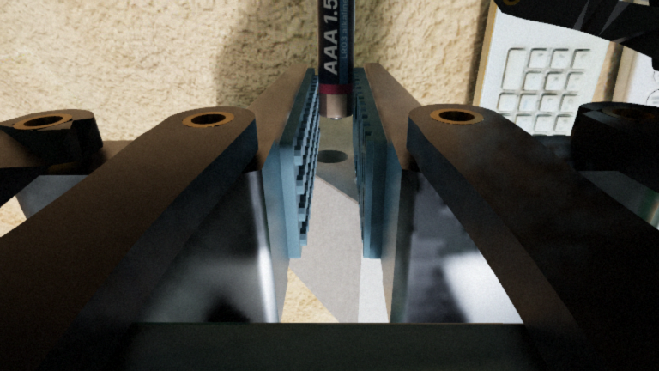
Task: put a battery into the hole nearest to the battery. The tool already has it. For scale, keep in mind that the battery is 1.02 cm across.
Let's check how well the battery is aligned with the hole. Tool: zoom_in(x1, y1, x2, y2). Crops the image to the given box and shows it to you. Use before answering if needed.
zoom_in(220, 0, 470, 250)
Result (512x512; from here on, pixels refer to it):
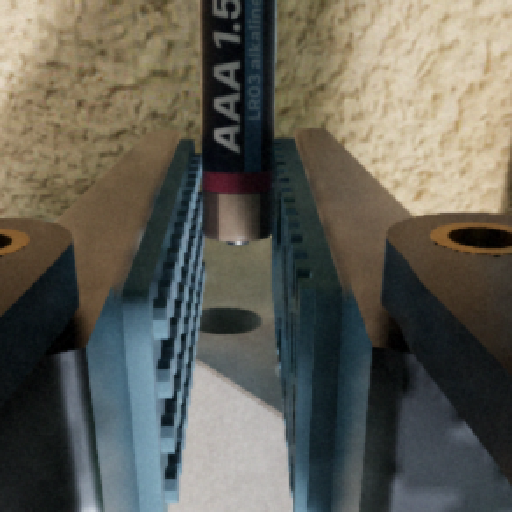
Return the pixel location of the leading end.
(237, 243)
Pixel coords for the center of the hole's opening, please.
(224, 320)
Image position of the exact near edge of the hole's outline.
(224, 334)
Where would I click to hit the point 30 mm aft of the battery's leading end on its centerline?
(238, 17)
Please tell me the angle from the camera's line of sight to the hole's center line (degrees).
69°
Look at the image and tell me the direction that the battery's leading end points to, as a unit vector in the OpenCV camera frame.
[0.00, 0.93, 0.36]
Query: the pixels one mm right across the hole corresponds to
6.1
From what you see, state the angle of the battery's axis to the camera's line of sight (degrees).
79°
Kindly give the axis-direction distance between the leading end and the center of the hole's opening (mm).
15 mm
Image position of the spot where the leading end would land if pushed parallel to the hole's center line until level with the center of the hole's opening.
(235, 337)
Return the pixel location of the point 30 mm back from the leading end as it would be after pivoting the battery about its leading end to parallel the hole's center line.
(241, 16)
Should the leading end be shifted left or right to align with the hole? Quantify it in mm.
Left, 2 mm
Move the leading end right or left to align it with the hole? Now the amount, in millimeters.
Left, 2 mm
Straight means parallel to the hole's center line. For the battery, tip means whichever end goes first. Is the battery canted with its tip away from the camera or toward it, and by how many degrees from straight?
Tip toward the camera, 4°
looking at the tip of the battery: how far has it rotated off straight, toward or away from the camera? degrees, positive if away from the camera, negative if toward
-4°
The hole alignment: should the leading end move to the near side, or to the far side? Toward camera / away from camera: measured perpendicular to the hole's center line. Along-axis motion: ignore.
Far side
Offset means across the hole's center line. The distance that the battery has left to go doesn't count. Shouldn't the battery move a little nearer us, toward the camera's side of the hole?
No
